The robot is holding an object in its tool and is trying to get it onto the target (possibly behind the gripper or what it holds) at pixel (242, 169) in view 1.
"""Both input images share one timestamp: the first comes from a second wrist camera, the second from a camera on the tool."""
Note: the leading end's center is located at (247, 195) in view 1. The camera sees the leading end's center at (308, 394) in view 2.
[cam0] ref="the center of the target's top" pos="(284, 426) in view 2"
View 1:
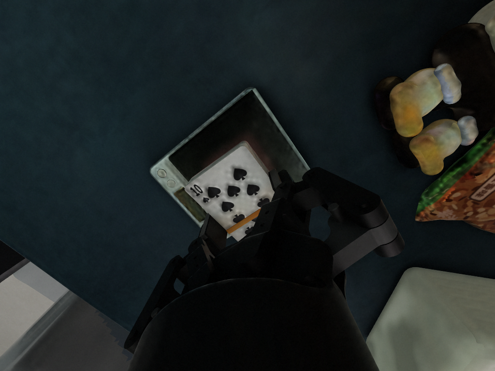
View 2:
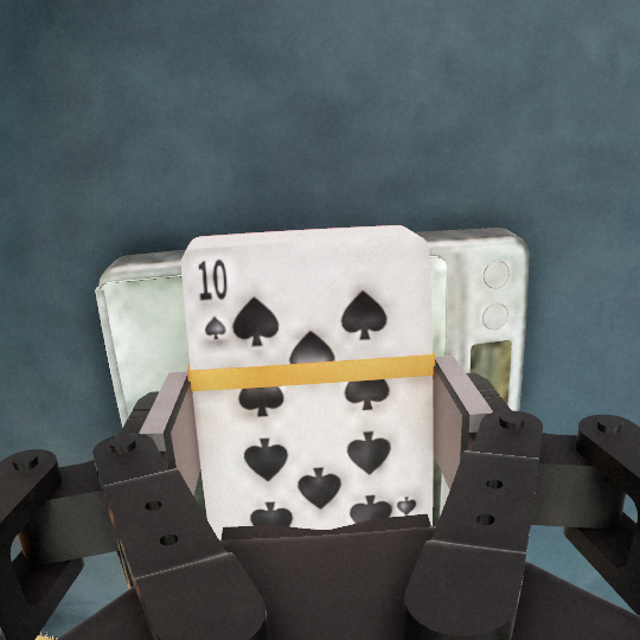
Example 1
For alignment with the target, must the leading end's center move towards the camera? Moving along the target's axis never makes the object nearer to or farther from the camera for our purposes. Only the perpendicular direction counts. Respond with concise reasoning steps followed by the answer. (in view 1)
View 1: leading end at (247, 195), target at (242, 169)
View 2: leading end at (308, 394), target at (284, 426)
Let g be the gap along the axis, d the offset away from view 1's camera, and s the offset to the right in view 1
s ≈ 7.2 mm
In view 1 it looks 22.2 mm out along the axis: 0.28 g + 0.96 d - 0.06 s = 22.2
In view 2 it looks -8.4 mm out along the axis: 0.5 g - 0.66 d - 0.56 s = -8.4
Solving: g = 16.2 mm, d = 18.9 mm
Answer: yes
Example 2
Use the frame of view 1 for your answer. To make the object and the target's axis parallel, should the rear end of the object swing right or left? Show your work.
Leading end at (247, 195)
10 mm back along its center line: (248, 201)
If it were straight, that would be at (246, 200)
The difference has a component of 1.7 px right
At about 1.19 px/mm, that's 1.7 / 1.19 = 1.4 mm
Its rear end leans asin(1.4 / 10) = 8° that way, so its leading end points left
Answer: left
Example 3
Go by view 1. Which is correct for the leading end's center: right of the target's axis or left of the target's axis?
right
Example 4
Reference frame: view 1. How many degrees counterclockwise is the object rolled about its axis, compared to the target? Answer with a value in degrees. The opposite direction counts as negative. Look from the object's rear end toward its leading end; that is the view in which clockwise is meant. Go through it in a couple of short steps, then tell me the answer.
Across its leading end, its midline runs from (220, 212) to (275, 177)
Matched to the target, that would run from (221, 213) to (274, 176)
So it's rolled about 1° clockwise
Answer: -1
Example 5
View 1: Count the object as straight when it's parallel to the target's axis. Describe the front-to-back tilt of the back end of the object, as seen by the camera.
Leaning away from the camera
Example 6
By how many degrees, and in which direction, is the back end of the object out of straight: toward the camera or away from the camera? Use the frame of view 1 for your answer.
8°, away from the camera
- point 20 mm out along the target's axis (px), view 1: (241, 175)
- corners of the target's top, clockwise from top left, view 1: (167, 158), (254, 88), (316, 179), (232, 232)
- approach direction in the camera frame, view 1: [0.03, -0.35, 0.94]
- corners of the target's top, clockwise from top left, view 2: (96, 285), (447, 258), (439, 533), (155, 555)
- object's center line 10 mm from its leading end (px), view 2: (309, 405)
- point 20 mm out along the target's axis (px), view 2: (285, 463)
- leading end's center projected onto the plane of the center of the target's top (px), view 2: (306, 368)
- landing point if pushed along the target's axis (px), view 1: (247, 188)
